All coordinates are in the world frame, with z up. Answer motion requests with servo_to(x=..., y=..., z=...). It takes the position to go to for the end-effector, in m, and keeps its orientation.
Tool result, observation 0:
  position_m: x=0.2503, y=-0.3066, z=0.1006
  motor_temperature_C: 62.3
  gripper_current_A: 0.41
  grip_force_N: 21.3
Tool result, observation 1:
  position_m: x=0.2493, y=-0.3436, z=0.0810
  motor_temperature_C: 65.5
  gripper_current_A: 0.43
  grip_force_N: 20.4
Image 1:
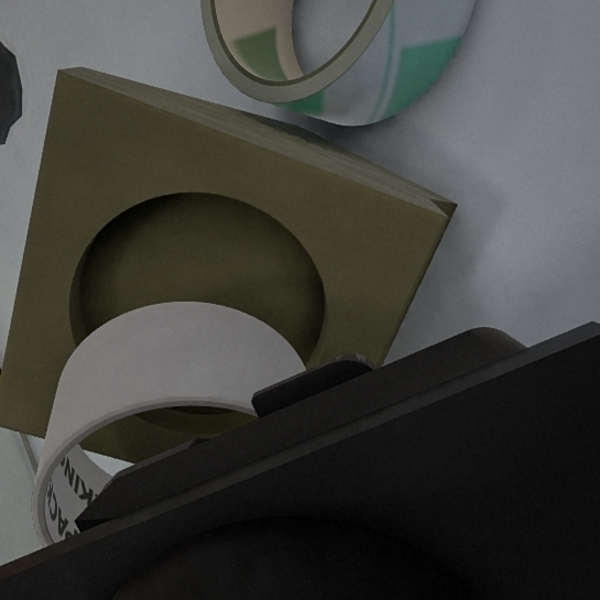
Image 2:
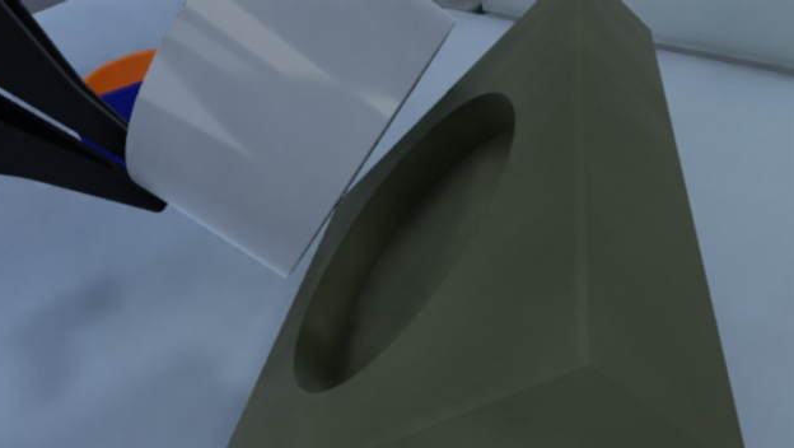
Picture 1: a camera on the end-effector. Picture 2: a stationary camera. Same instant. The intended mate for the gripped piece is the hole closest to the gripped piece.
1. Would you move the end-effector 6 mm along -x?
servo_to(x=0.2433, y=-0.3436, z=0.0810)
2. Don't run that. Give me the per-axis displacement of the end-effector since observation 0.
x=-0.0010, y=-0.0370, z=-0.0196
